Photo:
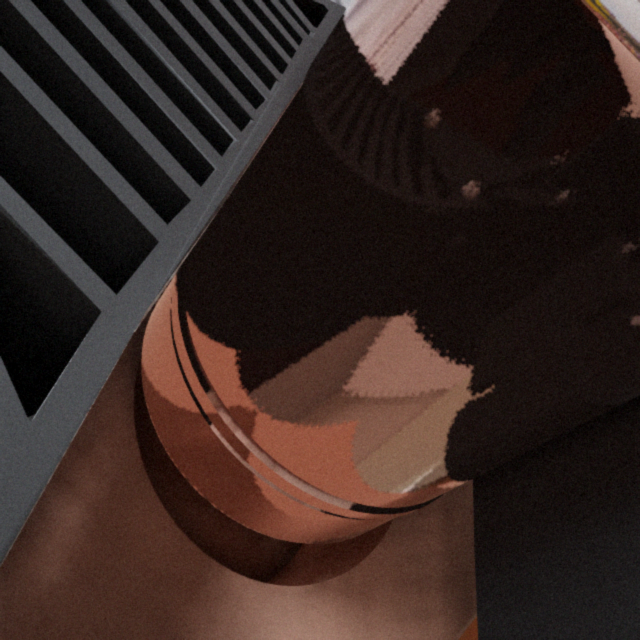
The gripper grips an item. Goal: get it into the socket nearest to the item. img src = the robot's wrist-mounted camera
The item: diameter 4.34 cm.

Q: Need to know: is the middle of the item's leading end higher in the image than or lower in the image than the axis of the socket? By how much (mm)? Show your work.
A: Leading end at (288, 389), socket at (289, 414)
Gap along the axis ≈ 2.9 mm
Pushed straight in, it lands at (277, 396)
Its miss has a component of 21.2 px up in the image
Scale that way ≈ 6.98 px/mm
Offset = 21.2 / 6.98 = 3.0 mm
So: higher, 3.0 mm
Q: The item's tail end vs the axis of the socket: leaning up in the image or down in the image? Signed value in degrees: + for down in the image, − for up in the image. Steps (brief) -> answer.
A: Leading end at (288, 389)
50 mm back along its center line: (590, 116)
If it were straight, that would be at (627, 178)
The difference has a component of 75.6 px up in the image
At about 12.27 px/mm, that's 75.6 / 12.27 = 6.2 mm
Its tail end leans asin(6.2 / 50) = 7° that way, so its leading end points down in the image
So: -7
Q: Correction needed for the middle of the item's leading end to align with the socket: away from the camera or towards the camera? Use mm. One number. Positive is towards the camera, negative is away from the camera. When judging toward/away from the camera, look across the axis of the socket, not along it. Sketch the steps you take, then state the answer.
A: Leading end at (288, 389), socket at (289, 414)
Gap along the axis ≈ 2.9 mm
Pushed straight in, it lands at (277, 396)
Its miss has a component of 1.2 px towards the camera
Scale that way ≈ 5.57 px/mm
Offset = 1.2 / 5.57 = 0.2 mm
So: -0.2
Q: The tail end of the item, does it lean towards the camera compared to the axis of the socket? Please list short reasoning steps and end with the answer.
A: If it were straight, the item would be seen about 39° from end-on
It's seen about 43° from end-on
Its tail end leans 43 - 39 = 4° away from the camera, so its leading end points towards the camera
So: no
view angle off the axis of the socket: 37 deg
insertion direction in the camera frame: [-0.57, 0.42, 0.71]
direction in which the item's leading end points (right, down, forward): [-0.54, 0.54, 0.64]
